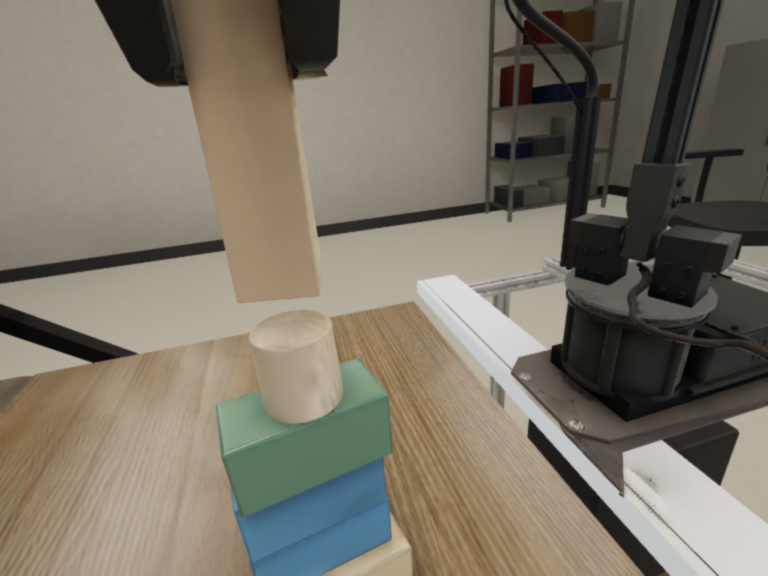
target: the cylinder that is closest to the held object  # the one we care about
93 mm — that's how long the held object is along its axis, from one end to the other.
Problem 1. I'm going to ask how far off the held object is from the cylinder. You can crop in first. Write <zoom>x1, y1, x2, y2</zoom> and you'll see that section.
<zoom>70, 0, 530, 460</zoom>
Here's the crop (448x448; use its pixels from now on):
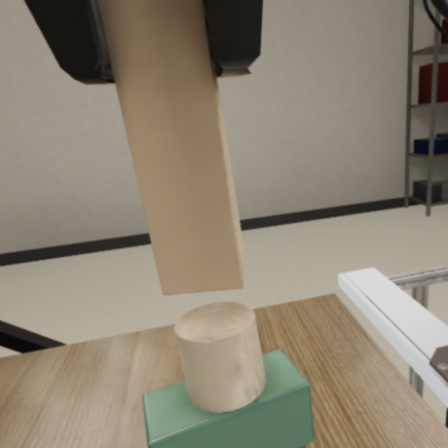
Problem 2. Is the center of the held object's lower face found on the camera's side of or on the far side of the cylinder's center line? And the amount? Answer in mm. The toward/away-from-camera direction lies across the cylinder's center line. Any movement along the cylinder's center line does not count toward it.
6.6 mm to the far side
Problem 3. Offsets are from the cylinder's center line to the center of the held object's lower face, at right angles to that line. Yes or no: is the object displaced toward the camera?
No
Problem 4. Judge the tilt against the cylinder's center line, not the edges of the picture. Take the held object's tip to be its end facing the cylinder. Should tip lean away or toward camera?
toward
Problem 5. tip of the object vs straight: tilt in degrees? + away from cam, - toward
+4°
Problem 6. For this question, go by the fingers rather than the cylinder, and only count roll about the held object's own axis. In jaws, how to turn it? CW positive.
-13°
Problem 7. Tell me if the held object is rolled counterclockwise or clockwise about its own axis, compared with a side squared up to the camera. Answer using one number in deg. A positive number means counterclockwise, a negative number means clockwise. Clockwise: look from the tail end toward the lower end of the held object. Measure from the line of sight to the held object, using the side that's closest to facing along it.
-14
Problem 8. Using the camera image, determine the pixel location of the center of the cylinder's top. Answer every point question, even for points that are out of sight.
(214, 318)
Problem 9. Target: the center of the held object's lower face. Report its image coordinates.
(207, 280)
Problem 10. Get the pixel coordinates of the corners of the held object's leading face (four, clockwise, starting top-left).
(175, 272), (246, 266), (243, 288), (162, 296)
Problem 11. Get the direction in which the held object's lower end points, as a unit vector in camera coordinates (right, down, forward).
[0.06, 0.89, 0.46]
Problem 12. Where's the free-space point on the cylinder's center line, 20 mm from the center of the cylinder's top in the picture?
(204, 267)
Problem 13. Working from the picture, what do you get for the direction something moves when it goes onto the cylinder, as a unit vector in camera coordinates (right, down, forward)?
[0.08, 0.92, 0.39]
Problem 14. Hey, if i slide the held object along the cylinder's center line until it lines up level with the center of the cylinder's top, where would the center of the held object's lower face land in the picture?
(213, 311)
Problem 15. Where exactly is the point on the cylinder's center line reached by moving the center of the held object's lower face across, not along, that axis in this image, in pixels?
(208, 286)
